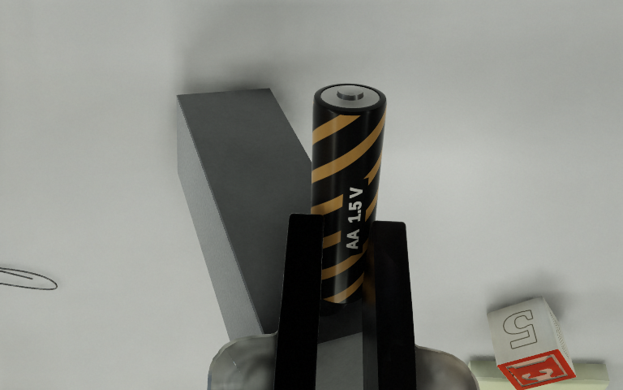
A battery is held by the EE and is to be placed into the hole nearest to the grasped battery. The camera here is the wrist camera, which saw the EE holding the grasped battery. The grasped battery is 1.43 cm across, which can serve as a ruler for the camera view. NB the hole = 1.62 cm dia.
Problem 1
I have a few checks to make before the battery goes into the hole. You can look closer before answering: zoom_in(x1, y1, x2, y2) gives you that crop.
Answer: zoom_in(180, 40, 520, 380)
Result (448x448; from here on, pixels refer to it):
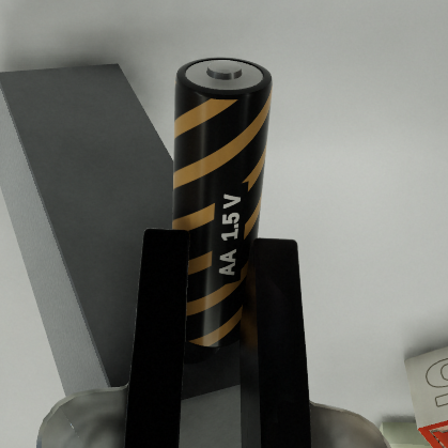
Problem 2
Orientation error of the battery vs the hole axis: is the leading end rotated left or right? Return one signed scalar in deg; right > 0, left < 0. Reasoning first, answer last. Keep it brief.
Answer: Leading end at (209, 322)
50 mm back along its center line: (224, 65)
If it were straight, that would be at (282, 99)
The difference has a component of 65.8 px left
At about 7.15 px/mm, that's 65.8 / 7.15 = 9.2 mm
Its tail end leans asin(9.2 / 50) = 11° that way, so its leading end points right
Answer: +11
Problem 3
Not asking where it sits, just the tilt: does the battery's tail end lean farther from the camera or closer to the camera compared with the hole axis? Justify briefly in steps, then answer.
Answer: If it were straight, the battery would be seen about 39° from end-on
It's seen about 47° from end-on
Its tail end leans 47 - 39 = 8° farther from the camera, so its leading end points closer to the camera
Answer: Farther
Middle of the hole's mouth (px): (181, 327)
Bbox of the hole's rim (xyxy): [138, 293, 223, 364]
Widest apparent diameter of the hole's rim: 87 px
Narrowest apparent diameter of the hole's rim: 69 px
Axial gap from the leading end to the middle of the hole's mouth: 3.1 mm
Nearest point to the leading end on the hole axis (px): (184, 317)
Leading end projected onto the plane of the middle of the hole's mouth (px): (206, 332)
